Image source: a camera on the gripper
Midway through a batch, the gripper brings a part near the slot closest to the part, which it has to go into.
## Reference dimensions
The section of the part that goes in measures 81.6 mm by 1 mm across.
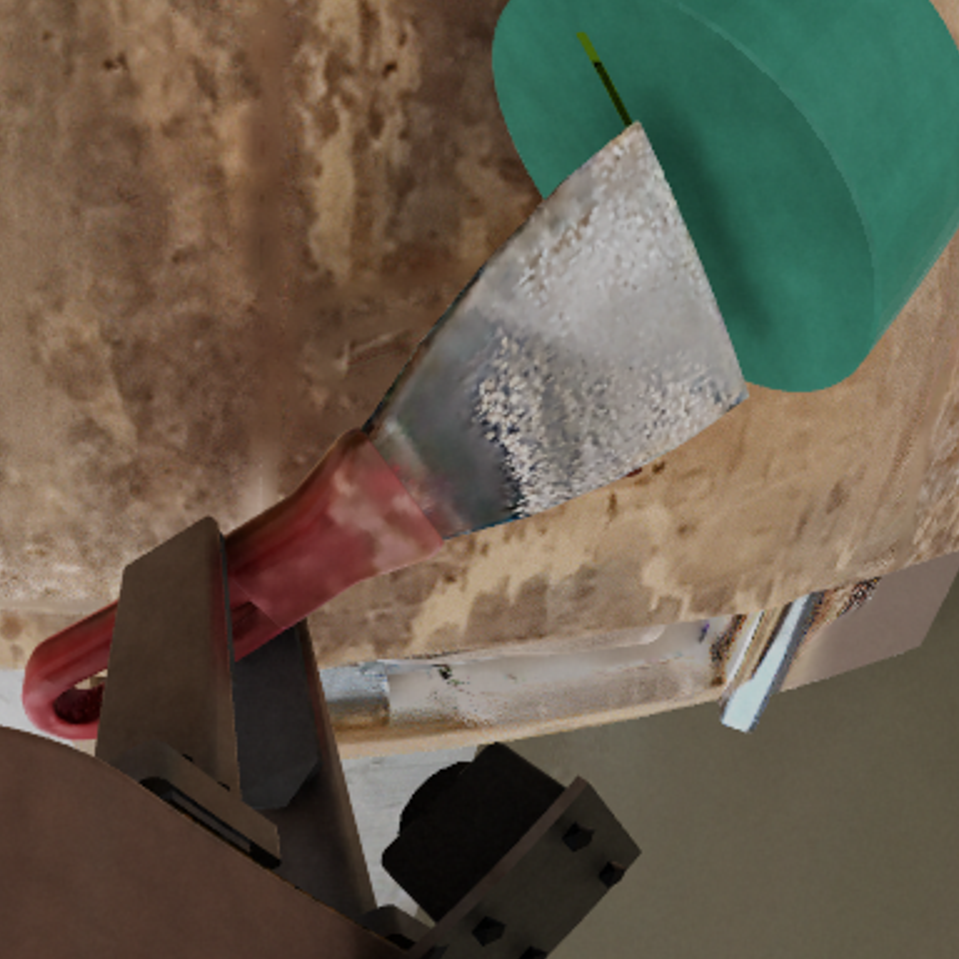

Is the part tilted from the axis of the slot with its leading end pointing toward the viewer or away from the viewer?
toward
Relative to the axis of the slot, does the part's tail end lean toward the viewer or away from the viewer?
away
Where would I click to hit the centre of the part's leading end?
[703, 271]
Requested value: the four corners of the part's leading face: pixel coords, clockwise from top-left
[637, 121], [639, 122], [749, 395], [747, 394]
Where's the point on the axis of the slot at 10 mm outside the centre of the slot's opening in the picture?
[642, 224]
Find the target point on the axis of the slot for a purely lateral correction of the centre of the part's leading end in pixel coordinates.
[631, 233]
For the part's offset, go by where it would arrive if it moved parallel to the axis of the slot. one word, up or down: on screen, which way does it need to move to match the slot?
up
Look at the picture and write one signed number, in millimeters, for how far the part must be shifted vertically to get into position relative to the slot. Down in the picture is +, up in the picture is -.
-18.8 mm
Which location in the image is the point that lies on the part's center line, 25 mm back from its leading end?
[624, 331]
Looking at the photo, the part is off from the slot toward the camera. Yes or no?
Yes
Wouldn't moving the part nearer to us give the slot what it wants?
No
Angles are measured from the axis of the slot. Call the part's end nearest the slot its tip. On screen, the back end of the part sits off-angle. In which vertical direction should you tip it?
Down
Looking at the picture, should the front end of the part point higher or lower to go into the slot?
higher
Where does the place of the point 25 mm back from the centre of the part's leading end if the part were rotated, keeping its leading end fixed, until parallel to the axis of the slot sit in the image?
[635, 339]
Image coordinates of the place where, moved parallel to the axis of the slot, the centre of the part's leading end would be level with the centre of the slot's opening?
[737, 235]
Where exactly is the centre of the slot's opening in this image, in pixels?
[665, 201]
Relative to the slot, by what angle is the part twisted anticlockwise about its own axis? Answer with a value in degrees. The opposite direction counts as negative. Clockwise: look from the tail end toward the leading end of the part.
1
